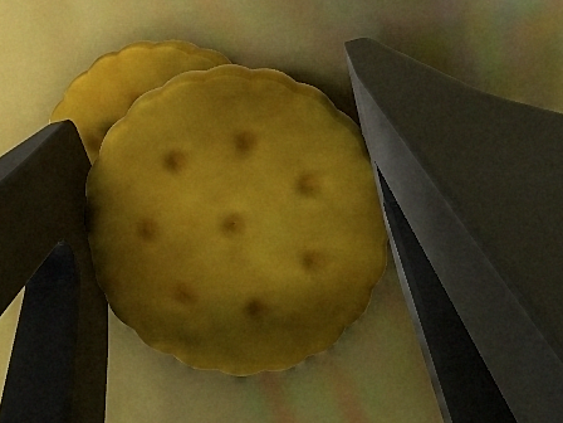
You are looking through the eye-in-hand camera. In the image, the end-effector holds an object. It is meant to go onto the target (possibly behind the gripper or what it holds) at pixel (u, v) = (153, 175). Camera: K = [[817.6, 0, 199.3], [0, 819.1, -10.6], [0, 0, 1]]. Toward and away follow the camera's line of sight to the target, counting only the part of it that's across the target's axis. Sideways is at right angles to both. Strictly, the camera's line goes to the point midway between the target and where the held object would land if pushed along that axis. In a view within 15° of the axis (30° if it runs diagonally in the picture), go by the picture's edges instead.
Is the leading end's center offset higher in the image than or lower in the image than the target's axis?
lower
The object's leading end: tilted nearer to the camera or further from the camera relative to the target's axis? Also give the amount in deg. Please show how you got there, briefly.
Leading end at (236, 210)
10 mm back along its center line: (231, 238)
If it were straight, that would be at (208, 230)
The difference has a component of 15.4 px nearer to the camera
At about 8.82 px/mm, that's 15.4 / 8.82 = 1.7 mm
Its back end leans asin(1.7 / 10) = 10° that way, so its leading end points further from the camera
Answer: 10° further
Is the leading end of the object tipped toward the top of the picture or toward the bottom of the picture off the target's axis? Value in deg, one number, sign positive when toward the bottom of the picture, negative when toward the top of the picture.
-11
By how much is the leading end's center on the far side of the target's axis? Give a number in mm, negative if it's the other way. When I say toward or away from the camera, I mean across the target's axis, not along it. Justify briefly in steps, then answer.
Leading end at (236, 210), target at (153, 175)
Gap along the axis ≈ 4.7 mm
Pushed straight on, it lands at (247, 202)
Its miss has a component of 70.0 px nearer to the camera
Scale that way ≈ 7.44 px/mm
Offset = 70.0 / 7.44 = 9.4 mm
Answer: -9.4
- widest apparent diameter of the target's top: 269 px
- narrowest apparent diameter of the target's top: 244 px
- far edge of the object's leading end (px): (113, 285)
